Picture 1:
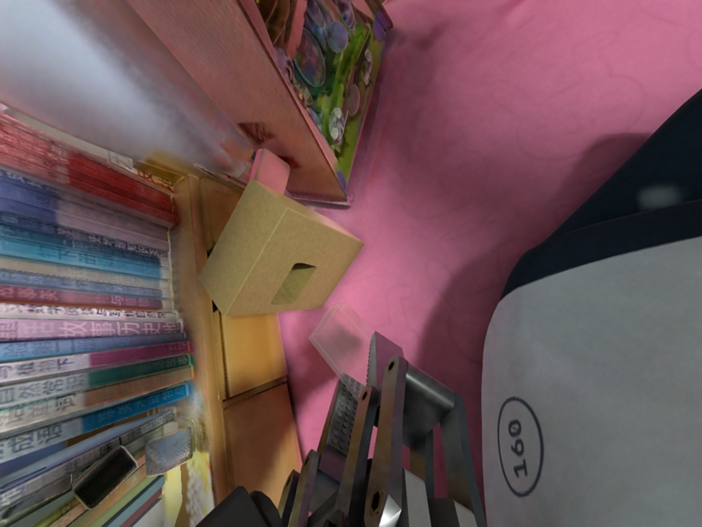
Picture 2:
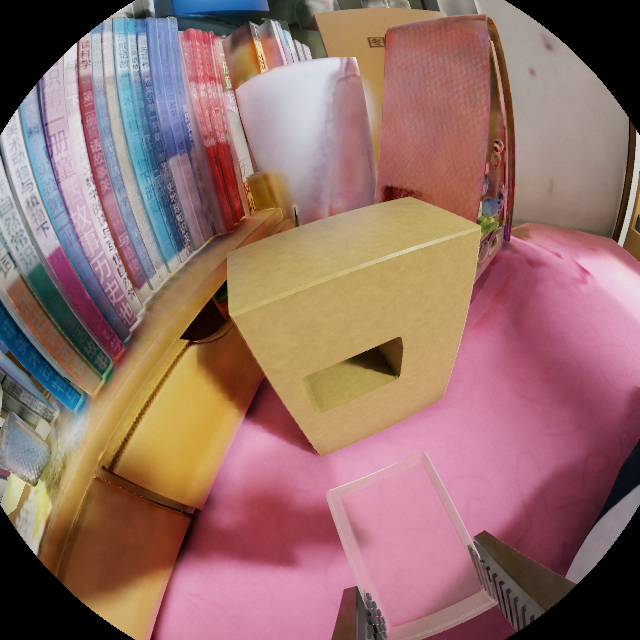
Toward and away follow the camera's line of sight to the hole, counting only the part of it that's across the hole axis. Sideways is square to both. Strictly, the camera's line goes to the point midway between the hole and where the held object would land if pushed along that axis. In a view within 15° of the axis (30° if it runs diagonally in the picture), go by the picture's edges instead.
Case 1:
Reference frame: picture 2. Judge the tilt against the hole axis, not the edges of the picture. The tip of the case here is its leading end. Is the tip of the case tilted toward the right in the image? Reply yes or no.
yes

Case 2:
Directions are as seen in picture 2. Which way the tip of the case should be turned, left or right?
It should be turned to the left.

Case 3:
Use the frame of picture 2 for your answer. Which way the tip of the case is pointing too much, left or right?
It points too much to the right.

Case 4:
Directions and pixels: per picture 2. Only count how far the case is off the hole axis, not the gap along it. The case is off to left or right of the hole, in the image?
Left

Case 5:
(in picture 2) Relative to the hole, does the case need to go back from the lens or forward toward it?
Forward toward the lens, 14 mm.

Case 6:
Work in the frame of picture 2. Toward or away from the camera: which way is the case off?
Away from the camera

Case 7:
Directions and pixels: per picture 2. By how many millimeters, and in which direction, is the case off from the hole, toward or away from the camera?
14 mm away from the camera
